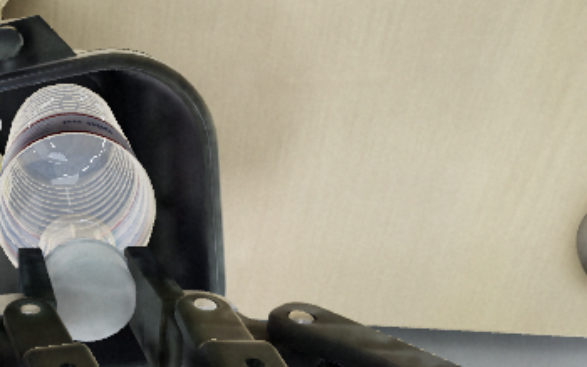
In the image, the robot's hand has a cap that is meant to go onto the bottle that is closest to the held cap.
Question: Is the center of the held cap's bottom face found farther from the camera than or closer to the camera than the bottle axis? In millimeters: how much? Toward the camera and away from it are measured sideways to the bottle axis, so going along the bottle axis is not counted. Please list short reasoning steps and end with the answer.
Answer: Leading end at (82, 282), bottle at (78, 266)
Gap along the axis ≈ 11.7 mm
Pushed straight on, it lands at (80, 264)
Its miss has a component of 1.1 px closer to the camera
Scale that way ≈ 2.8 px/mm
Offset = 1.1 / 2.8 = 0.4 mm
Answer: 0.4 mm closer

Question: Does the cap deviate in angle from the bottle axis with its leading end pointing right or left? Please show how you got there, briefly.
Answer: Leading end at (82, 282)
10 mm back along its center line: (88, 298)
If it were straight, that would be at (84, 298)
The difference has a component of 4.1 px right
At about 3.57 px/mm, that's 4.1 / 3.57 = 1.1 mm
Its rear end leans asin(1.1 / 10) = 6° that way, so its leading end points left
Answer: Left
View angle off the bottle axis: 27°
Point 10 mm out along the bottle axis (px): (80, 280)
